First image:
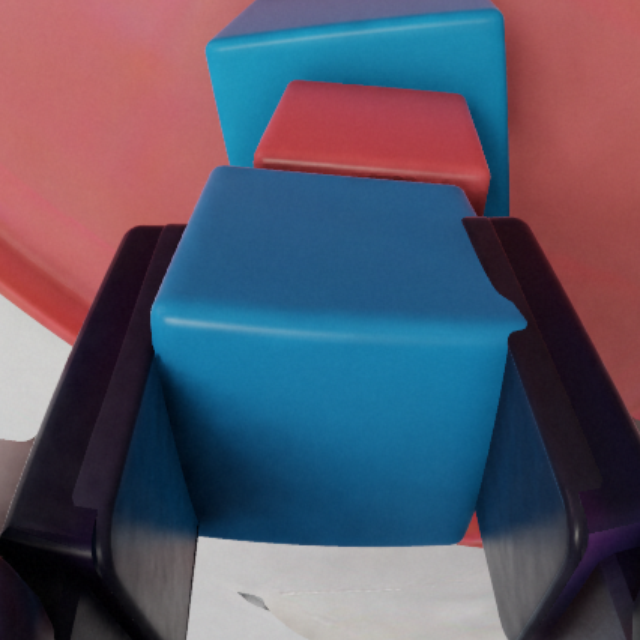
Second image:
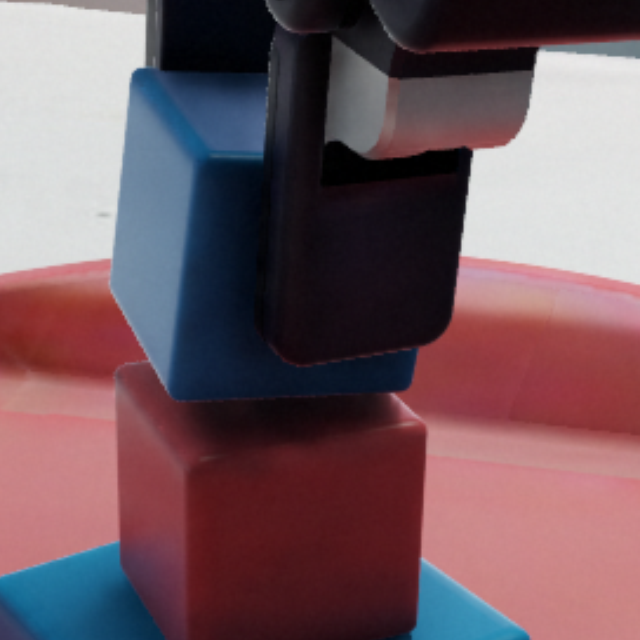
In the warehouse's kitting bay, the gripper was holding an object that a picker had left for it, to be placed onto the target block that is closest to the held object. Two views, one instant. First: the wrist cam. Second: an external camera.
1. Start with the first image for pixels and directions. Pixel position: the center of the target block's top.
(363, 263)

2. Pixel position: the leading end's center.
(328, 280)

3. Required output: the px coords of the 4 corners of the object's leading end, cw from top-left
(212, 159), (464, 181), (424, 374), (211, 360)

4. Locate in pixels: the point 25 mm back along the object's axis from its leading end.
(332, 428)

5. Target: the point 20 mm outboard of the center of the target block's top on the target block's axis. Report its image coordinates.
(356, 374)

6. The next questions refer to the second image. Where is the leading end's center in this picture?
(256, 342)

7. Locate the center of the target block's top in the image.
(268, 391)

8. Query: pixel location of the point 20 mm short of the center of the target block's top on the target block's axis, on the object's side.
(270, 232)

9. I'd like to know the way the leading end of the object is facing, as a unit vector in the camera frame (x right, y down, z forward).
[-0.21, 0.88, 0.42]

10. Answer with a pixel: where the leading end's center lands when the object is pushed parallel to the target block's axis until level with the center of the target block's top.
(256, 377)

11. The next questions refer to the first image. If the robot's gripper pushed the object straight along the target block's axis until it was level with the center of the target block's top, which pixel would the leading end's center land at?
(331, 259)

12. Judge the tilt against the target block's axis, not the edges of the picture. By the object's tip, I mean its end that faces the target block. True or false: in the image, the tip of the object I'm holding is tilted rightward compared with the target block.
False

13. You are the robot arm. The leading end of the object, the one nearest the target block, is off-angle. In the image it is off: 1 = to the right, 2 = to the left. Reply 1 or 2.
2

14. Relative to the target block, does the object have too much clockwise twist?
Yes.

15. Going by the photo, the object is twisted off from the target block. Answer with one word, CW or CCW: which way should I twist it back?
CCW

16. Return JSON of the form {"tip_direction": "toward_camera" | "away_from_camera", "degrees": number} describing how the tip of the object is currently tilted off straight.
{"tip_direction": "away_from_camera", "degrees": 5}

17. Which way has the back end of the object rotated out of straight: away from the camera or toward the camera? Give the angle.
Toward the camera, 5°

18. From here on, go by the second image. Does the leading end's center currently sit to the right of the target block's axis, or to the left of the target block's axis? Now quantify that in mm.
Left, 1 mm

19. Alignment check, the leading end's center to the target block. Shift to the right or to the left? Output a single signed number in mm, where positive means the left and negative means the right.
-1
